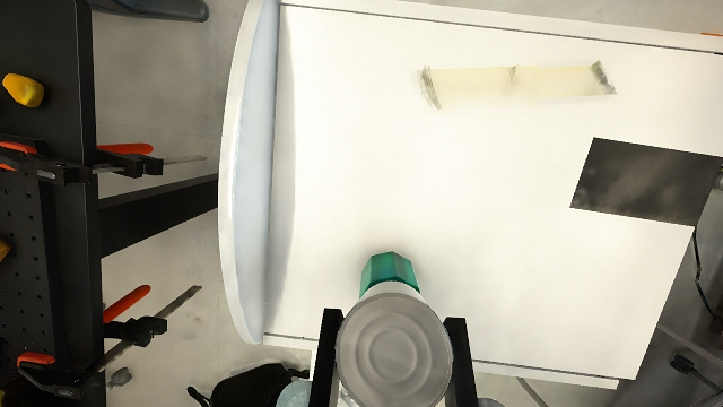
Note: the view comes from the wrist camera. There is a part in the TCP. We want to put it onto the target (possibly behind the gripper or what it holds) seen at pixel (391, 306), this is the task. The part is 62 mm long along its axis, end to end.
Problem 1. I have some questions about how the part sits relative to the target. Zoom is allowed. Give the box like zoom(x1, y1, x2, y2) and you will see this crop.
zoom(250, 177, 480, 407)
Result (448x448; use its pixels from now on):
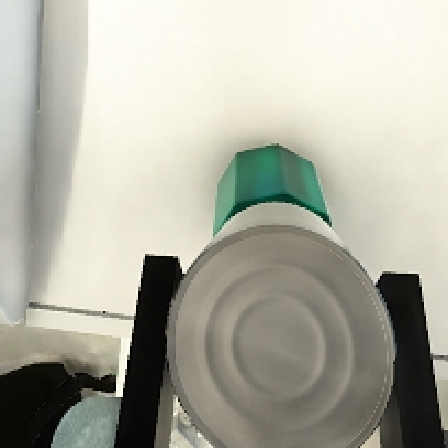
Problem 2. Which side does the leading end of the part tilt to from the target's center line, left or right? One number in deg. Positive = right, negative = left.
1
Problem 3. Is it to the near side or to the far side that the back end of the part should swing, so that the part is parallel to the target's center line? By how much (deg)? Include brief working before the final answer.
If it were straight, the part would be seen about 35° from end-on
It's seen about 11° from end-on
Its back end leans 35 - 11 = 24° to the near side, so its leading end points to the far side
So: 24° to the far side
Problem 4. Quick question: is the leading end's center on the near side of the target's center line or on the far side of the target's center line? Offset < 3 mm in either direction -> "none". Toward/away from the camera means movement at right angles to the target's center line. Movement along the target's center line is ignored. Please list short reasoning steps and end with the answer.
Leading end at (277, 277), target at (275, 252)
Gap along the axis ≈ 13.0 mm
Pushed straight on, it lands at (274, 252)
Its miss has a component of 0.2 px to the near side
Scale that way ≈ 2.83 px/mm
Offset = 0.2 / 2.83 = 0.1 mm
So: none
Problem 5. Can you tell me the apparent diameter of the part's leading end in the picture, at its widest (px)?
156
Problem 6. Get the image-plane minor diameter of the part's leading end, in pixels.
145
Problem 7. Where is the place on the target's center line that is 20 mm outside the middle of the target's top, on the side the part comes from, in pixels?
(279, 292)
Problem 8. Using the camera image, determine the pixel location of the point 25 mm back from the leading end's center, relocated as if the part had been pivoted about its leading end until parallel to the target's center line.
(283, 338)
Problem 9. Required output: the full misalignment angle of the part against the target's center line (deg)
24
